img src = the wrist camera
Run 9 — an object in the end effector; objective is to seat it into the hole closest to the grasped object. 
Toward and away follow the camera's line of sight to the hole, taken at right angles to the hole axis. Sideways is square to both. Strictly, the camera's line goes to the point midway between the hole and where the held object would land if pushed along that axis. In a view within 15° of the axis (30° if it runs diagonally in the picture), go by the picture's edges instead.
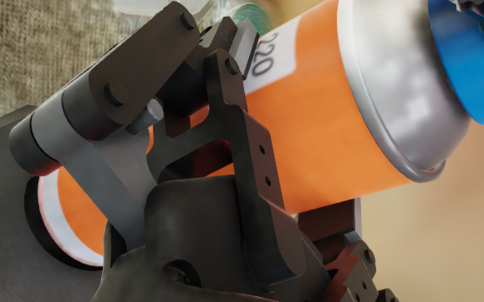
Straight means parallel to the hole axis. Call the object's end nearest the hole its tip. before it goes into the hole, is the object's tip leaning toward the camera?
yes
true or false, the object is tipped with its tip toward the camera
true
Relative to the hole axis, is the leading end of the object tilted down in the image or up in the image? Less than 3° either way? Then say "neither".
Up
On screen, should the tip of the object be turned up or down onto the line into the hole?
down
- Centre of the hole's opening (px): (87, 208)
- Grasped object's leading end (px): (93, 203)
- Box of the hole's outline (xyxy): [24, 151, 144, 270]
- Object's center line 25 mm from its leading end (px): (124, 190)
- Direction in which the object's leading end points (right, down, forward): [-0.69, 0.25, 0.68]
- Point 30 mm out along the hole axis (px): (112, 185)
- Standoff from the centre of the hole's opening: 0.8 cm
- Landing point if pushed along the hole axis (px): (87, 208)
